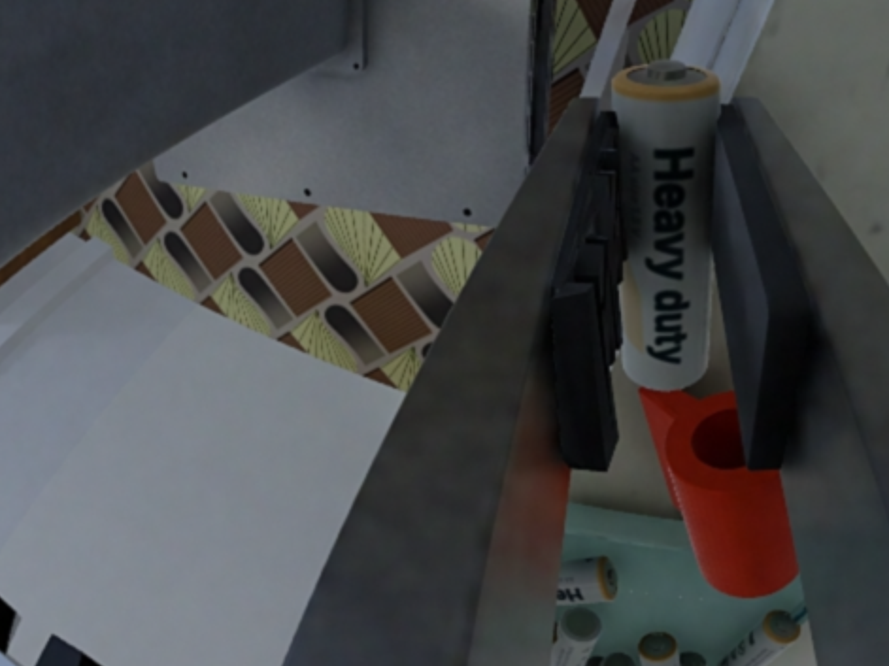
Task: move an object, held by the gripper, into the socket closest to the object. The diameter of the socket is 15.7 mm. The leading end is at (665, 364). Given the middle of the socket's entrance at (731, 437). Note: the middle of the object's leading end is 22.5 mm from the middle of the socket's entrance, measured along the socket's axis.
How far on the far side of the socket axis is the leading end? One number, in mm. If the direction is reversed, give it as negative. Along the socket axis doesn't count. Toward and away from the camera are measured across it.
-0.6
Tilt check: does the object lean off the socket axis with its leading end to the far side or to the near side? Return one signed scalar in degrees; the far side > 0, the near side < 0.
+1.9
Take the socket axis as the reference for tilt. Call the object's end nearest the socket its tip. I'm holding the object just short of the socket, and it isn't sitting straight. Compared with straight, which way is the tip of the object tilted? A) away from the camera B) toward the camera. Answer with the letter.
A
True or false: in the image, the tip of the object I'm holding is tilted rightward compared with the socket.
False
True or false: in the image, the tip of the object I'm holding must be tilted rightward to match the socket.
True
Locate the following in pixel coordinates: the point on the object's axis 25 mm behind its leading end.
(665, 236)
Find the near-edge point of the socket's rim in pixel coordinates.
(739, 468)
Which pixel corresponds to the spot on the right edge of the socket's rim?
(771, 428)
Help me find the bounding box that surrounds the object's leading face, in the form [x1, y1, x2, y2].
[622, 338, 707, 394]
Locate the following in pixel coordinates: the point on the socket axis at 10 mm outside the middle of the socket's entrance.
(725, 402)
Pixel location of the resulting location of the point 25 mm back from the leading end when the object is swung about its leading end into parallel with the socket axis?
(634, 237)
